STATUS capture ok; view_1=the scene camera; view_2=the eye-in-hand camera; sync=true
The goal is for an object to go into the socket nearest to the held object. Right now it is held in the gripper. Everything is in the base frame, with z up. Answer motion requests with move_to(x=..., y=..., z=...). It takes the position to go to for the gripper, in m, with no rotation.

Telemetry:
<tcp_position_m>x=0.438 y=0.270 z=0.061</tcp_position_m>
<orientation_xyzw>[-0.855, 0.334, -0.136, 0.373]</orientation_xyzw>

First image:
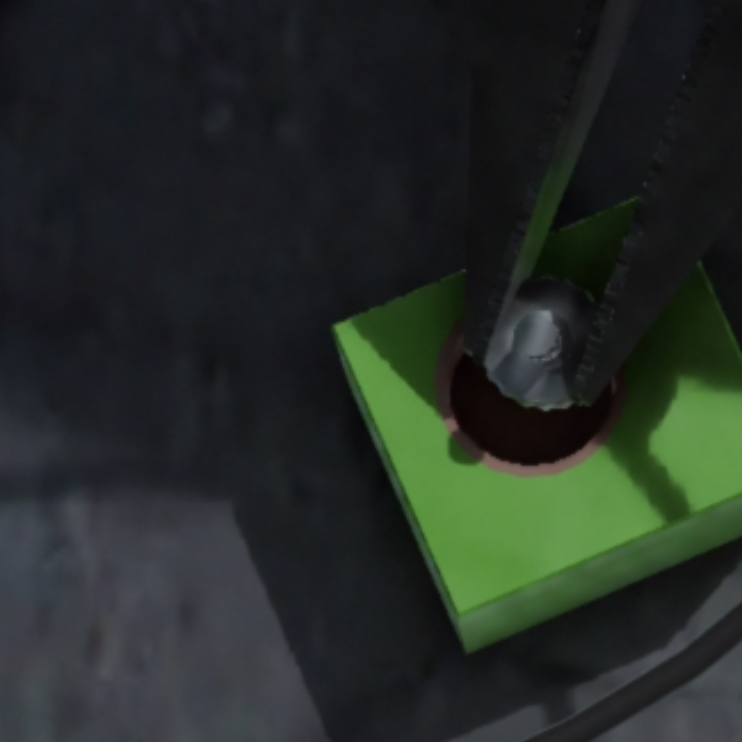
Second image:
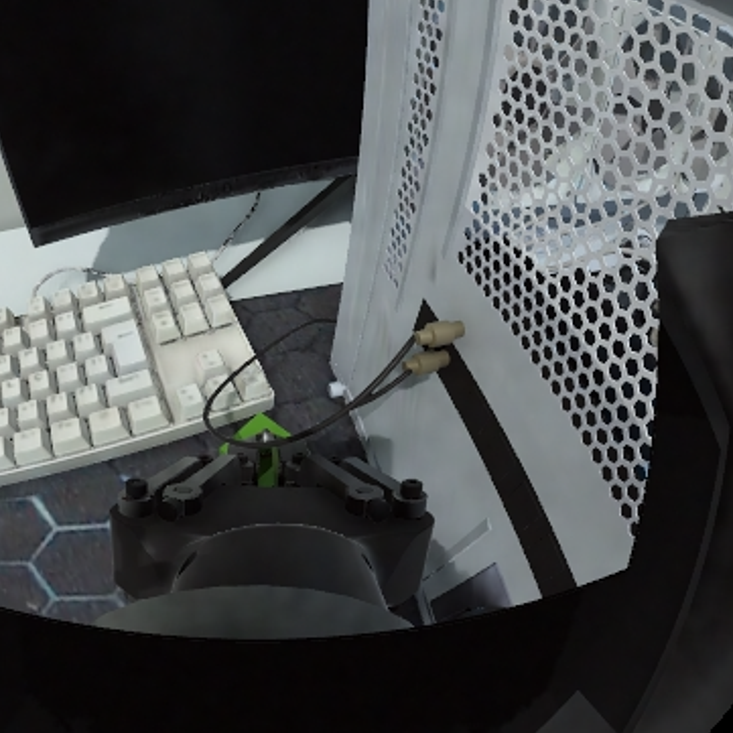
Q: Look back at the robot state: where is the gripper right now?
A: x=0.438 y=0.270 z=0.061
